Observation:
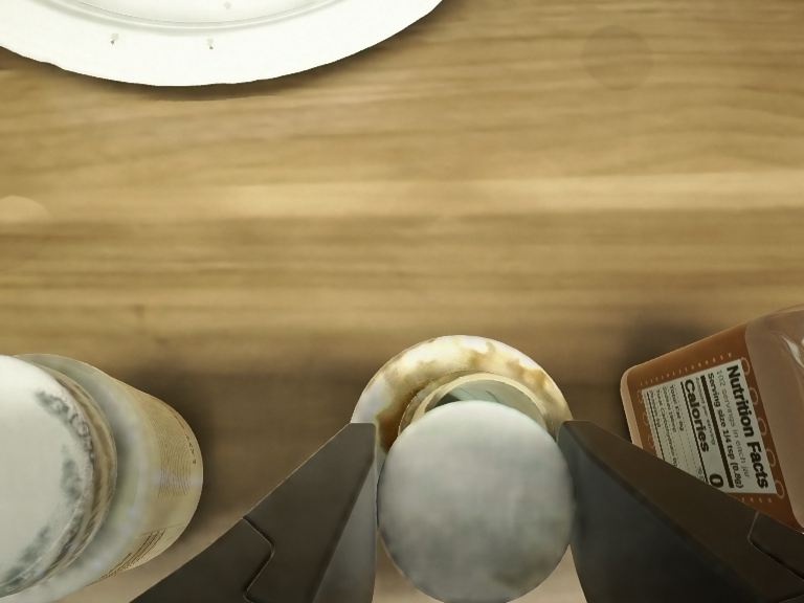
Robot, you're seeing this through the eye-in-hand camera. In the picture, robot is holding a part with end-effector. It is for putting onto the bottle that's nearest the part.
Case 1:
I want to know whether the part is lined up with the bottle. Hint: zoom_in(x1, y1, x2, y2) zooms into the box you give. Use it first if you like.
zoom_in(320, 213, 710, 603)
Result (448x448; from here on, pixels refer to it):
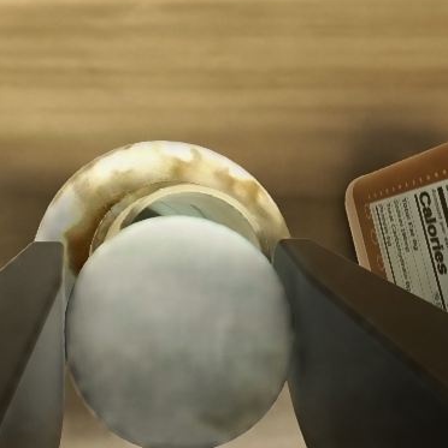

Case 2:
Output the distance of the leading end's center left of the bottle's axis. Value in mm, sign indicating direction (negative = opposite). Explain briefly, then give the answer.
Leading end at (171, 335), bottle at (191, 264)
Gap along the axis ≈ 3.9 mm
Pushed straight on, it lands at (166, 334)
Its miss has a component of 27.0 px left
Scale that way ≈ 7.54 px/mm
Offset = 27.0 / 7.54 = 3.6 mm
Answer: 3.6

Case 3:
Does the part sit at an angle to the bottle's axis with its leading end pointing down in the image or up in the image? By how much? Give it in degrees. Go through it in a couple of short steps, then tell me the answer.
Leading end at (171, 335)
10 mm back along its center line: (178, 329)
If it were straight, that would be at (185, 337)
The difference has a component of 8.0 px up in the image
At about 9.02 px/mm, that's 8.0 / 9.02 = 0.9 mm
Its rear end leans asin(0.9 / 10) = 5° that way, so its leading end points down in the image
Answer: Down, 5°

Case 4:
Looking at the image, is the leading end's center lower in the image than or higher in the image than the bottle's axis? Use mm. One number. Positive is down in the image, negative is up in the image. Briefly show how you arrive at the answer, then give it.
Leading end at (171, 335), bottle at (191, 264)
Gap along the axis ≈ 3.9 mm
Pushed straight on, it lands at (166, 334)
Its miss has a component of 69.7 px down in the image
Scale that way ≈ 7.8 px/mm
Offset = 69.7 / 7.8 = 8.9 mm
Answer: 8.9

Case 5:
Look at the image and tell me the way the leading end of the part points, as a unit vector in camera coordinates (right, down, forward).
[0.00, 0.32, 0.95]

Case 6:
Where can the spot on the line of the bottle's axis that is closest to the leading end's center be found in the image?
(197, 262)

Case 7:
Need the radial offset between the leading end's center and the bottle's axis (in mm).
9.6 mm
